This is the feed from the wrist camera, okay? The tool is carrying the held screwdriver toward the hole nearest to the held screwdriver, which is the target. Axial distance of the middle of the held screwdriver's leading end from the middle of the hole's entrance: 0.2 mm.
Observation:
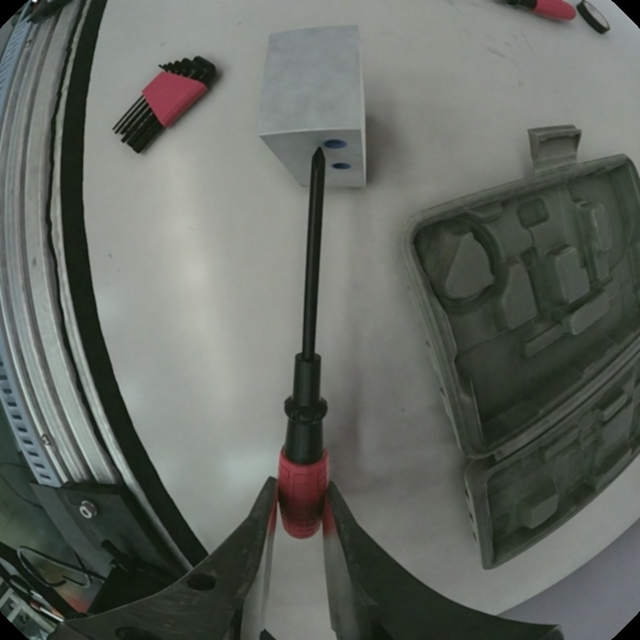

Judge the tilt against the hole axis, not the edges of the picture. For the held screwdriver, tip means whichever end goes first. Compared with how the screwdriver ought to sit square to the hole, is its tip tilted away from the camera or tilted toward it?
Toward it

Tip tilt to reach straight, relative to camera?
8° away from the camera.

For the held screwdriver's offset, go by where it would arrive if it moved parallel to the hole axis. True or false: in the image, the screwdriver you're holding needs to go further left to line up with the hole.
False

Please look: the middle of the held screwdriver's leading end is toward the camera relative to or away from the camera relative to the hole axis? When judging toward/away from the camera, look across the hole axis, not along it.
away

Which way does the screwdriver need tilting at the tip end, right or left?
Left

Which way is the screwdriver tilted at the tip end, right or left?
Right
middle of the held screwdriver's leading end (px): (319,147)
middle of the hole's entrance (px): (334,144)
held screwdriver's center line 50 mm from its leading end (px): (310,307)
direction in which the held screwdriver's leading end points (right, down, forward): [0.06, -0.96, -0.29]
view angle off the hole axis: 65°
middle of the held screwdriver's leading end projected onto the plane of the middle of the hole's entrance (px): (319,146)
